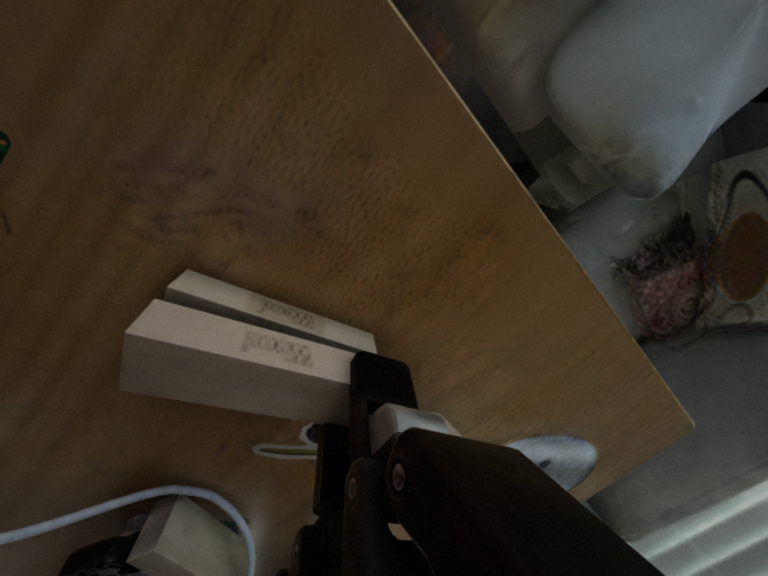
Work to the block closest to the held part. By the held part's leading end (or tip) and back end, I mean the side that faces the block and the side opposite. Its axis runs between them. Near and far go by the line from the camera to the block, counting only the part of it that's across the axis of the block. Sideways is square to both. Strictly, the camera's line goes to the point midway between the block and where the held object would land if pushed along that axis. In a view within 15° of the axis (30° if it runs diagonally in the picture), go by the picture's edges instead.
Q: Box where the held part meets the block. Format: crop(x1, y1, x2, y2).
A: crop(100, 130, 500, 530)
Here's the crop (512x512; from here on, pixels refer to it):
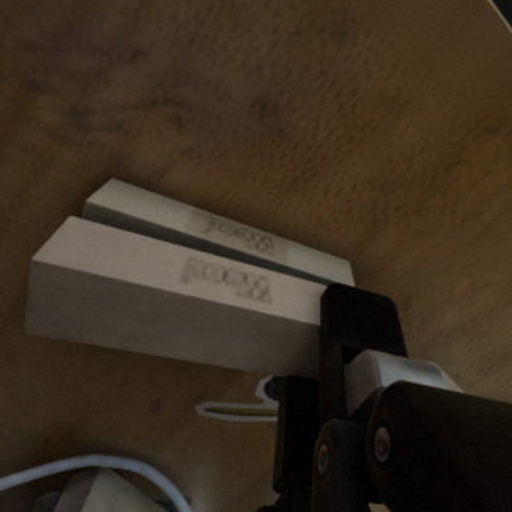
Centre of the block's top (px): x=221, y=282
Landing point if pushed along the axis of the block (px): x=223, y=282
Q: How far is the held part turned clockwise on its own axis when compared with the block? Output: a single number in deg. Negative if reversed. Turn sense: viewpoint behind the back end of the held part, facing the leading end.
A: -1
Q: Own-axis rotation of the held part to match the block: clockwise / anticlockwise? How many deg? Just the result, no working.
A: Clockwise, 1°
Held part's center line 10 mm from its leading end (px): x=213, y=319
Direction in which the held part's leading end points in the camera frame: [-0.12, -0.56, 0.82]
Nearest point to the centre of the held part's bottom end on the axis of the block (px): x=219, y=290
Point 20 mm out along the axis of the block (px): x=206, y=335
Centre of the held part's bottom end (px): x=221, y=290
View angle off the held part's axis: 48°
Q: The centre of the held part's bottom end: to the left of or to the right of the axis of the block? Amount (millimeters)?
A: 0 mm
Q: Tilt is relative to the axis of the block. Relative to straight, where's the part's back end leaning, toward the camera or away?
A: It's leaning away from the camera.
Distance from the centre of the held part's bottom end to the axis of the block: 0 mm
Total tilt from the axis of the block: 8°
